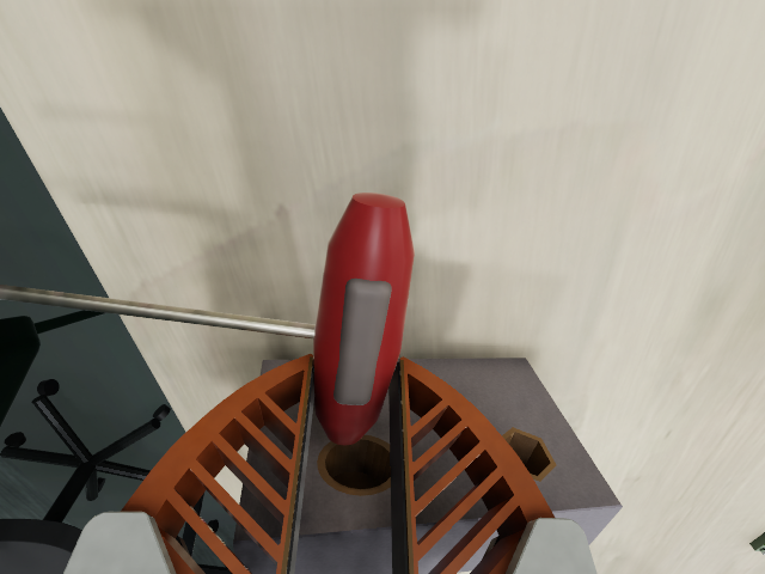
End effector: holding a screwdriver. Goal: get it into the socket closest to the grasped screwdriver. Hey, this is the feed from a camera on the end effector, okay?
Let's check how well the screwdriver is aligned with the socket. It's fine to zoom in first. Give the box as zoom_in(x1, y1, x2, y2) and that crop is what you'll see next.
zoom_in(190, 220, 520, 550)
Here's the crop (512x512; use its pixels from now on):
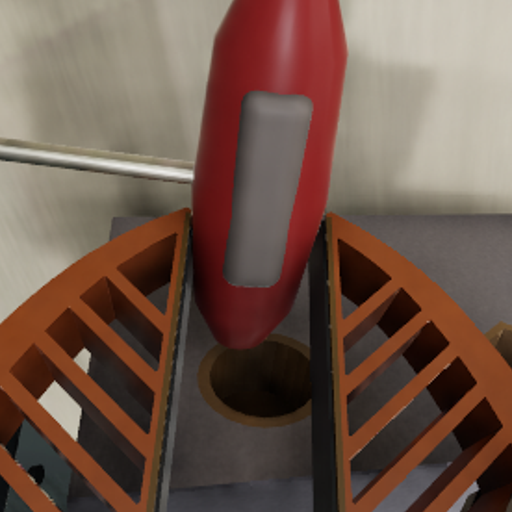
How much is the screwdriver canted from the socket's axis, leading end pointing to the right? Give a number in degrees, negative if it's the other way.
-1
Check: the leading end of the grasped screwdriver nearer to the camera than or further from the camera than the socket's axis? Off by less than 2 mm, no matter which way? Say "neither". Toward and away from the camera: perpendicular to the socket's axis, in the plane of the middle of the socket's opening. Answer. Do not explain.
neither
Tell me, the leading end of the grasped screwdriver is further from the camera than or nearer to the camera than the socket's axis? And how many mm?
further, 1.5 mm
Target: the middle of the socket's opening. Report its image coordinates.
(263, 376)
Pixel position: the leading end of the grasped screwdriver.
(238, 334)
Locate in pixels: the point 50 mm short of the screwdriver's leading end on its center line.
(265, 155)
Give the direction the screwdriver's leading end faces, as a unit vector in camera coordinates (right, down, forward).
[-0.15, 0.83, 0.53]
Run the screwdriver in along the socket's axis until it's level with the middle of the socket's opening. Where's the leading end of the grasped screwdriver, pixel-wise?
(234, 366)
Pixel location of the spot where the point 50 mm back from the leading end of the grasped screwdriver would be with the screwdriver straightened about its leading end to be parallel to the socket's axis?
(260, 153)
